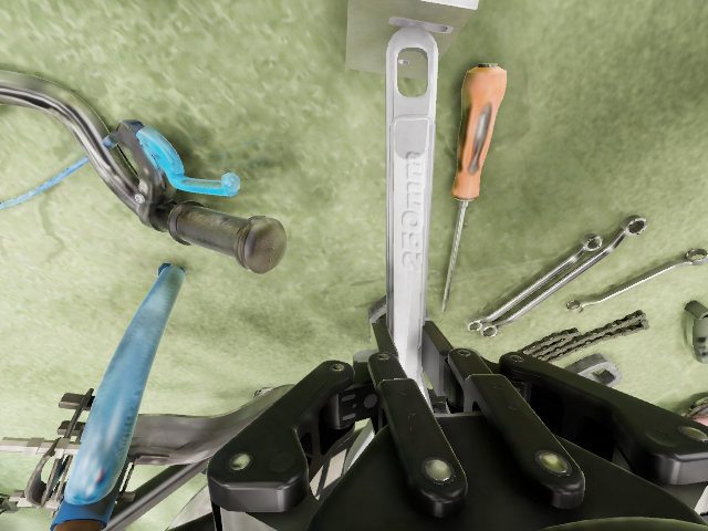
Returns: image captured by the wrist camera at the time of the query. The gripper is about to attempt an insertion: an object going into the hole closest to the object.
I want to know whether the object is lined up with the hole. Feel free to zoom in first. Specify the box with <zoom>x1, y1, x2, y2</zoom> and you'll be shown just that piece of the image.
<zoom>230, 0, 530, 300</zoom>
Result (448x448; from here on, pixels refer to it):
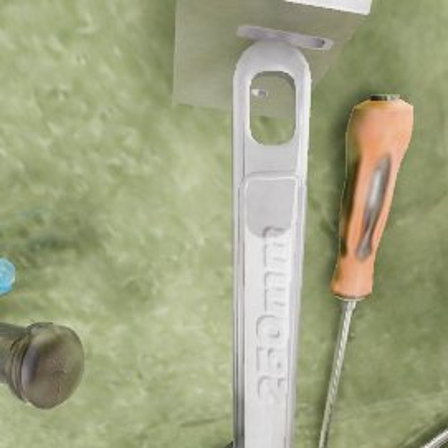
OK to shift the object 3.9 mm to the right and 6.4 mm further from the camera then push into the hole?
No. Tilt the object's rear end 7° to the left and 3° further from the camera, pivoting on its leading end. Then make that move, and push it straight in.
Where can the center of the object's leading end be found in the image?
(272, 41)
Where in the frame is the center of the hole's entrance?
(285, 38)
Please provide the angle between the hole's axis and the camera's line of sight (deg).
64°
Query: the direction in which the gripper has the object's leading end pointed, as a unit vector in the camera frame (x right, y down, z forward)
[0.00, -0.99, -0.14]
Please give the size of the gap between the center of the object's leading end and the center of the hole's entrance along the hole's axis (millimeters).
4.2 mm
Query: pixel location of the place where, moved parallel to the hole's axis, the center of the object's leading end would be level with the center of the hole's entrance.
(274, 25)
